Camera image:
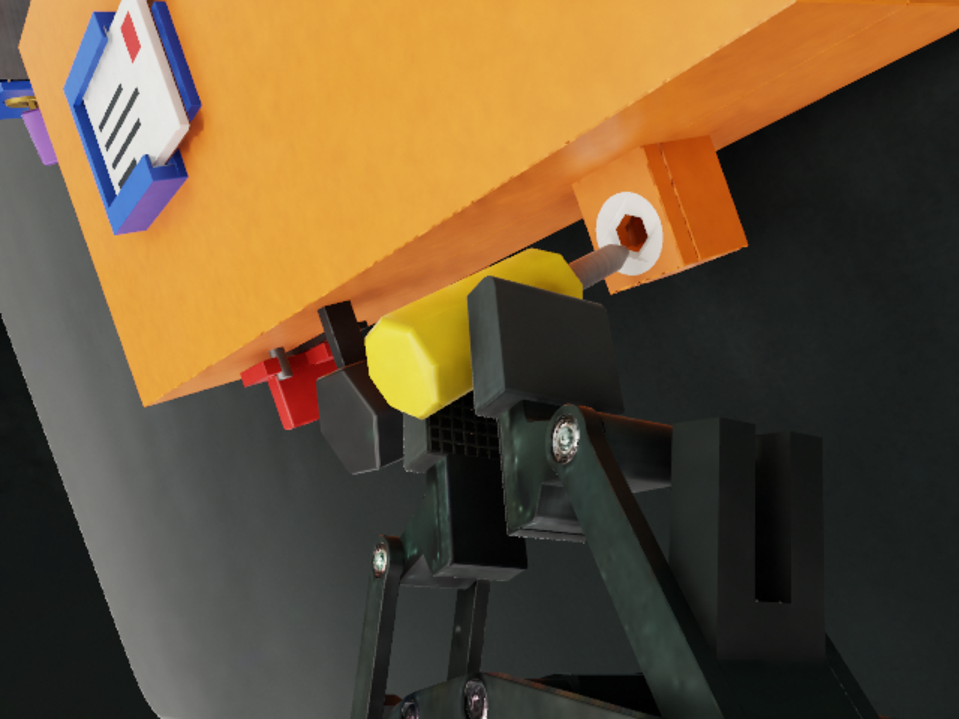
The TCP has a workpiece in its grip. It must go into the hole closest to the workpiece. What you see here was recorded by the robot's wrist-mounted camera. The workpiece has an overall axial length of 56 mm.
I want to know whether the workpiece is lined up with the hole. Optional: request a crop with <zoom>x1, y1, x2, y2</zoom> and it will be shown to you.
<zoom>500, 140, 690, 330</zoom>
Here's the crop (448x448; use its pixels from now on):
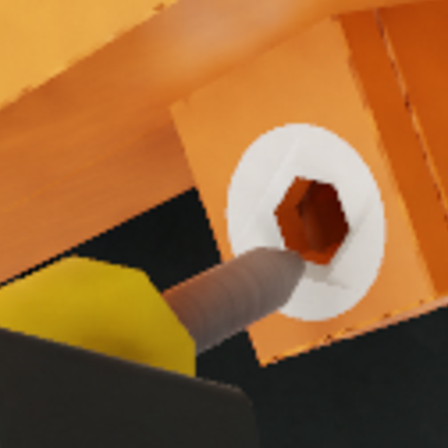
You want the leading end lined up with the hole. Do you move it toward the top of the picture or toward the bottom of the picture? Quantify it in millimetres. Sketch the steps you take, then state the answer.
Leading end at (294, 263), hole at (303, 224)
Gap along the axis ≈ 2.0 mm
Pushed straight in, it lands at (310, 259)
Its miss has a component of 36.1 px toward the bottom of the picture
Scale that way ≈ 13.14 px/mm
Offset = 36.1 / 13.14 = 2.7 mm
Answer: Up, 2.7 mm
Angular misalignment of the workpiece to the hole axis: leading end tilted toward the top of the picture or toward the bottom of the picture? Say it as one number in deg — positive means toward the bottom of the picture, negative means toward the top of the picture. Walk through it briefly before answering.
Leading end at (294, 263)
20 mm back along its center line: (135, 347)
If it were straight, that would be at (110, 314)
The difference has a component of 37.9 px toward the bottom of the picture
At about 14.48 px/mm, that's 37.9 / 14.48 = 2.6 mm
Its tail end leans asin(2.6 / 20) = 7° that way, so its leading end points toward the top of the picture
Answer: -7
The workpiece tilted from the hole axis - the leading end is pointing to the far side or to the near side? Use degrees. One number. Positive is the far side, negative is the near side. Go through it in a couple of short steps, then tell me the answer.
If it were straight, the workpiece would be seen about 40° from end-on
It's seen about 37° from end-on
Its tail end leans 40 - 37 = 3° to the near side, so its leading end points to the far side
Answer: 3
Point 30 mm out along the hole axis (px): (18, 296)
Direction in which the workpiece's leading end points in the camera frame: [0.66, -0.37, 0.65]
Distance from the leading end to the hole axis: 2.7 mm
